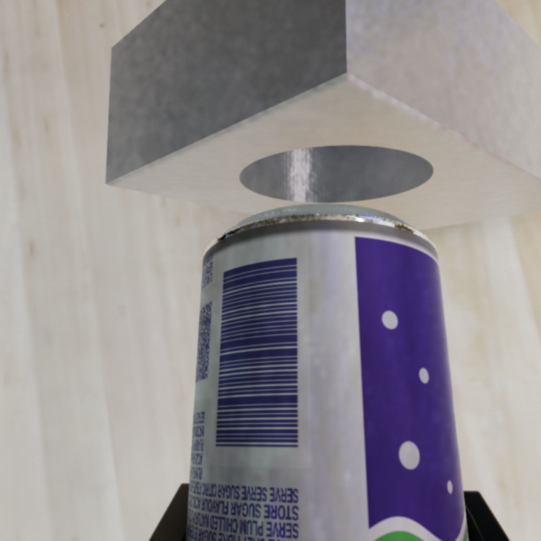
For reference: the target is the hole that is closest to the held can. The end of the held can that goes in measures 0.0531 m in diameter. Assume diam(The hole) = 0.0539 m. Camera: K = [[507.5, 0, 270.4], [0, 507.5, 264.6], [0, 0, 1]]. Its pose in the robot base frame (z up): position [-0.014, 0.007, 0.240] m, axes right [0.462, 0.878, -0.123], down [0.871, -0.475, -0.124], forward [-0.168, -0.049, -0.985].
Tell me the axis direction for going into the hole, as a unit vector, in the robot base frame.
[-0.88, 0.47, 0.00]

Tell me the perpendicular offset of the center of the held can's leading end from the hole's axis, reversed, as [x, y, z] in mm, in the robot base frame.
[1.9, 3.6, -23.3]

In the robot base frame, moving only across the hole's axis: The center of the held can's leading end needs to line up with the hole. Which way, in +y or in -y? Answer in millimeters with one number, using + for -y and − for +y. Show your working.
Move right ≈ 4.3 mm, along [0.47, 0.88, -0.01]
Move away from the camera ≈ 23.2 mm, along [-0.01, -0.01, -1.00]
y: 4.3 × 0.88 + 23.2 × -0.01 = 3.6 mm
So: -3.6

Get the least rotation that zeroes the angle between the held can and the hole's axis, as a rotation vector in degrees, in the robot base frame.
[6, 11, -1]

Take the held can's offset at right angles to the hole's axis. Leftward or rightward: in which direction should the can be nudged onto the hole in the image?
Rightward

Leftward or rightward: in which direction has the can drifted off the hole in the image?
Leftward

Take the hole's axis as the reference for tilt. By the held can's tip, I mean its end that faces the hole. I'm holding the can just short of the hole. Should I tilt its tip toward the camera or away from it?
Toward the camera.

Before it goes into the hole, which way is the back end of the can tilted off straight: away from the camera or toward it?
The back end is tilted 12° toward the camera.

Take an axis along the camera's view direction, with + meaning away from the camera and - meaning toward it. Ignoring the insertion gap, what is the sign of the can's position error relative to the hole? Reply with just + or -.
-

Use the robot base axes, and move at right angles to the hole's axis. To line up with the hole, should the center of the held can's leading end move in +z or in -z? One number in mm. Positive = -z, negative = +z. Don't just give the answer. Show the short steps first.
Move right ≈ 4.3 mm, along [0.47, 0.88, -0.01]
Move away from the camera ≈ 23.2 mm, along [-0.01, -0.01, -1.00]
z: 4.3 × -0.01 + 23.2 × -1.0 = -23.2 mm
So: 23.2
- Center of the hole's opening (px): (334, 179)
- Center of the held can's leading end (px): (317, 244)
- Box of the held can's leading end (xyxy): [220, 199, 418, 275]
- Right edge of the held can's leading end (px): (418, 241)
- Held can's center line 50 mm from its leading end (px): (322, 474)
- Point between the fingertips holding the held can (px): (324, 520)
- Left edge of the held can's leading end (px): (221, 246)
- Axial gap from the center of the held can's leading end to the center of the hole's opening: 22.5 mm
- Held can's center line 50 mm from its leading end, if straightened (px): (320, 465)
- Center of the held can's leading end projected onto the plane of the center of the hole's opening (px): (317, 151)
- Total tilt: 12°
